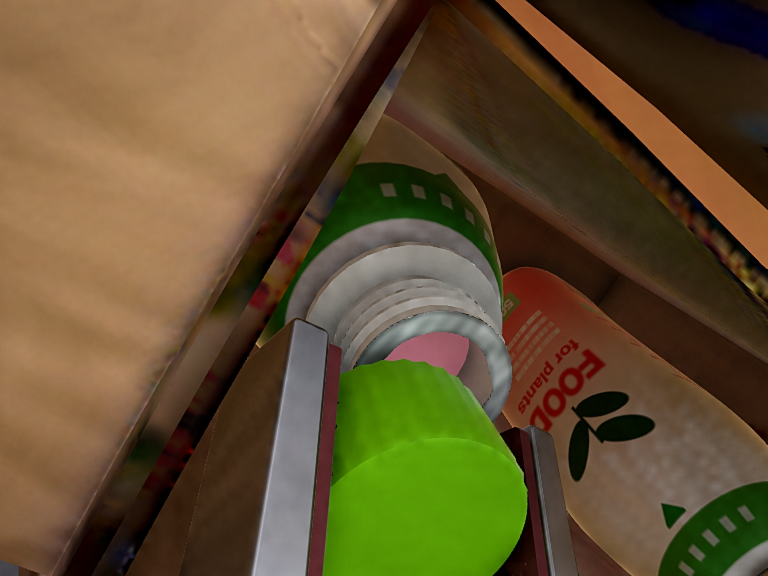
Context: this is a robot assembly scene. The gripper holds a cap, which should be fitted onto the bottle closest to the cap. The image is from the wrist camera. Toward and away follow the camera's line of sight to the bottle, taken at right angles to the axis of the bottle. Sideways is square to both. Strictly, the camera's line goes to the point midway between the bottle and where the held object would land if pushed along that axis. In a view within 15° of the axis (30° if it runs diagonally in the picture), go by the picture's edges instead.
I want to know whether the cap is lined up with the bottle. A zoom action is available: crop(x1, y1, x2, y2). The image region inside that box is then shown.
crop(70, 126, 520, 576)
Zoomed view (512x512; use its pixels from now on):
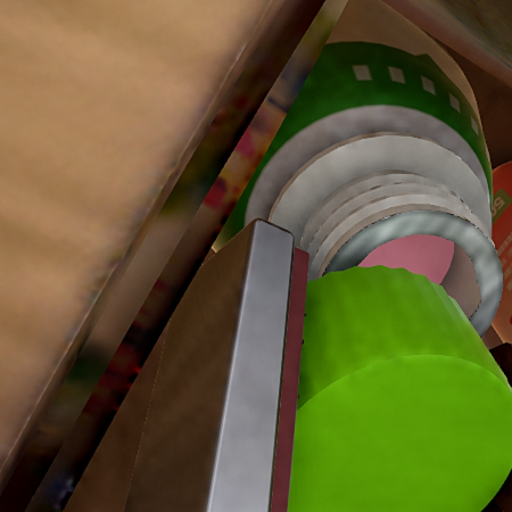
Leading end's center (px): (353, 373)
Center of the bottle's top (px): (411, 299)
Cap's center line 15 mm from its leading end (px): (391, 461)
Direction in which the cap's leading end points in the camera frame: [-0.28, -0.41, 0.87]
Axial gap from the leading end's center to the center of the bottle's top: 3 mm
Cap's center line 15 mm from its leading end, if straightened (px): (384, 458)
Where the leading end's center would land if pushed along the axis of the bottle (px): (348, 357)

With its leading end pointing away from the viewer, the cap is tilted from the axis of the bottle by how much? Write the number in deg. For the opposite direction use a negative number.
-3.3

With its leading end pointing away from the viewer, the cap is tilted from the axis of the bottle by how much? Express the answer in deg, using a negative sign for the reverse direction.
-3.3

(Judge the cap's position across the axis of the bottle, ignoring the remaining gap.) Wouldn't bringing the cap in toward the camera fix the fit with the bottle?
Yes

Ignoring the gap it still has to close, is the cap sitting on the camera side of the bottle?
No
